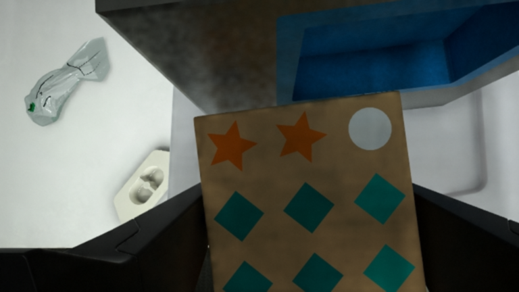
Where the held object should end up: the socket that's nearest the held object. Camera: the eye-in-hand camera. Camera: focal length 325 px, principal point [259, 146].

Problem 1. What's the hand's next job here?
Tilt the held object's rear end 6° closer to the camera, pivoting on its leading end. Shift the held object 36 mm right and 17 mm closer to the camera. Then push it straight in.
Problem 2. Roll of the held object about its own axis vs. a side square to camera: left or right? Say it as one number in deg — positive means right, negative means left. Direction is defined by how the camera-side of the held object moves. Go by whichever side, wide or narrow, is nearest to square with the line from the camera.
4
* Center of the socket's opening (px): [399, 64]
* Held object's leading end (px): [289, 113]
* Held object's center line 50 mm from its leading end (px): [306, 251]
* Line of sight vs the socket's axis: 73°
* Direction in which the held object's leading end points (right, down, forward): [-0.12, -0.99, 0.02]
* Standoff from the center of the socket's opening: 6 mm
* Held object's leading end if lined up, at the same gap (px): [402, 83]
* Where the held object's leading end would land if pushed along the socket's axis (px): [287, 98]
